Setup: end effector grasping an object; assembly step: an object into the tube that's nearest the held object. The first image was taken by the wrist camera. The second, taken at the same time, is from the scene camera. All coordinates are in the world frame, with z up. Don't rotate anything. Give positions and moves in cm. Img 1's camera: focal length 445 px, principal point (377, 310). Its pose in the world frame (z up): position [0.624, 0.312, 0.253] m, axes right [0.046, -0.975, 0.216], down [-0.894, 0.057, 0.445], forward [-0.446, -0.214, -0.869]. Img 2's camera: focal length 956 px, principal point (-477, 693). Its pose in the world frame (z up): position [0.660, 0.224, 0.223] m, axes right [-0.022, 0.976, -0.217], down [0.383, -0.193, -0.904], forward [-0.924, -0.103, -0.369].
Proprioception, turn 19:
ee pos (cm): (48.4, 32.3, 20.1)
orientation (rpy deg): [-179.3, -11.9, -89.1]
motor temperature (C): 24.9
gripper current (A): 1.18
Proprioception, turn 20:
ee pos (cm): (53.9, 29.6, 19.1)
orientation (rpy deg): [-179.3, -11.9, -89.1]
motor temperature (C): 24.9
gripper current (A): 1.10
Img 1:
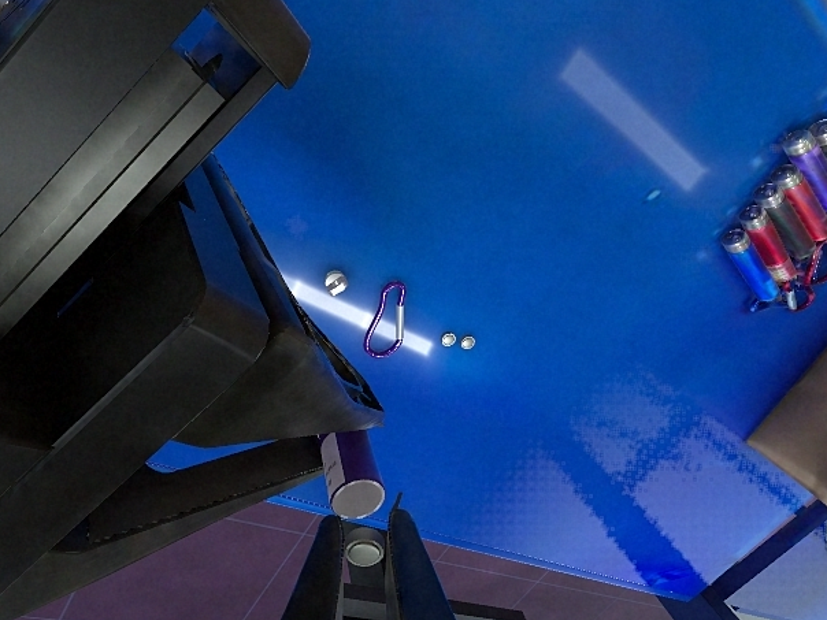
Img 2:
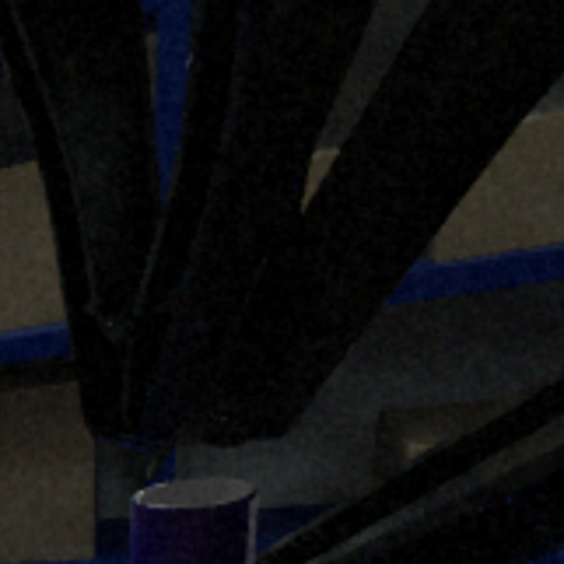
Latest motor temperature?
24.9 C

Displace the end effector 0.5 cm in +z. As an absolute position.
(53.9, 29.6, 19.6)

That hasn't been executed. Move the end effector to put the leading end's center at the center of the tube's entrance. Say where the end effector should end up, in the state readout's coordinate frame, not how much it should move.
(54.5, 29.6, 18.5)
